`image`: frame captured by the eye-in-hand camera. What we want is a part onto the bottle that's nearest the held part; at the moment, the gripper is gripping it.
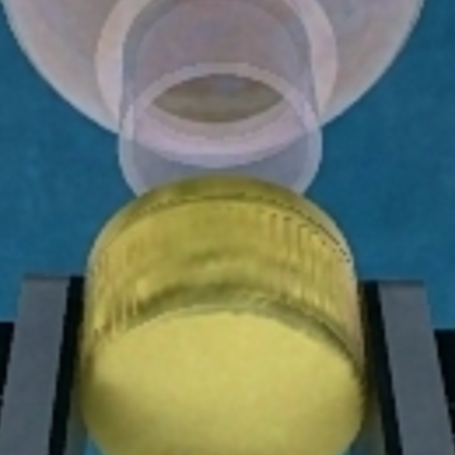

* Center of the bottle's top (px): (219,149)
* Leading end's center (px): (219,284)
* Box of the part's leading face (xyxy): [86, 175, 354, 383]
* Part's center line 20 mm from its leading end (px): (222,408)
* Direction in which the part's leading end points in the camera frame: [0.02, -0.55, 0.83]
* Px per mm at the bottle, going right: 8.1
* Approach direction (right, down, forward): [0.02, -0.56, 0.83]
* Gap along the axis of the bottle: 20.9 mm
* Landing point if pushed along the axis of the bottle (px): (218,177)

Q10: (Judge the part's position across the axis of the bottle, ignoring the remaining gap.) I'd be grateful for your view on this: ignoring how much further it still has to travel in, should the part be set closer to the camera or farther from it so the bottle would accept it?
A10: closer

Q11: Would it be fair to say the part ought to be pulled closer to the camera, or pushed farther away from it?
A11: pulled
